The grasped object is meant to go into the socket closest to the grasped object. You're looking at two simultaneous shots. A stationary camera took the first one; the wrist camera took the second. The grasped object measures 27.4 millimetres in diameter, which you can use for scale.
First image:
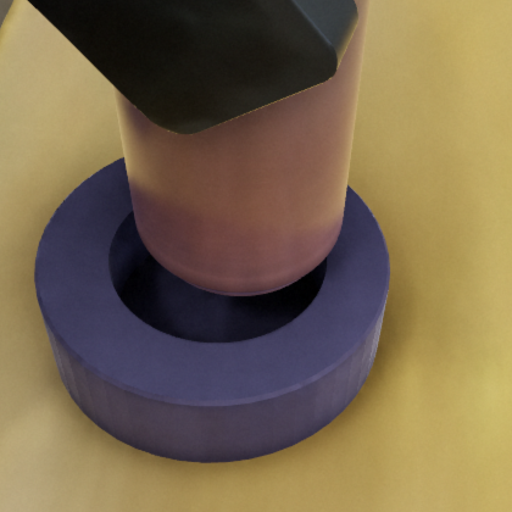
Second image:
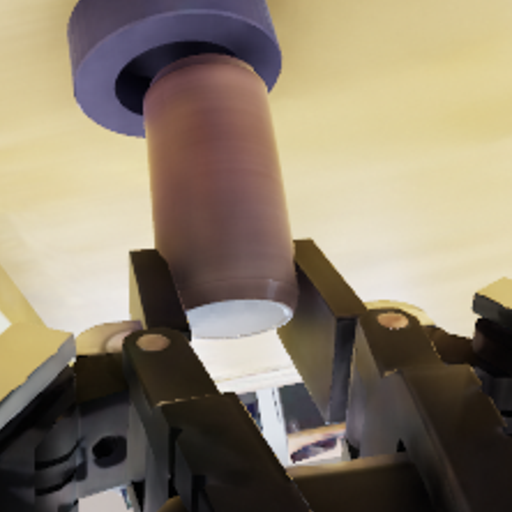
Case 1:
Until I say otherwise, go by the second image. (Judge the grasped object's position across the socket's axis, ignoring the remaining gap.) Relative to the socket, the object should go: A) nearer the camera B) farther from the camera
A
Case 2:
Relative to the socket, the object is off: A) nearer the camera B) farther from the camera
B
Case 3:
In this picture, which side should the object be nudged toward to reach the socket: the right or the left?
It should be nudged toward the left.
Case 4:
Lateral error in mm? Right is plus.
5.0 mm
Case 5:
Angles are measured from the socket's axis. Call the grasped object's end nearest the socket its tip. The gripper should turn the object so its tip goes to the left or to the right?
So the tip goes to the left.
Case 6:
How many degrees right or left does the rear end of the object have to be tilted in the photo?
4° right.
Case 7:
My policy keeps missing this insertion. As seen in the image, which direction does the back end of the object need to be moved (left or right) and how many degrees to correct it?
Right, 4 degrees
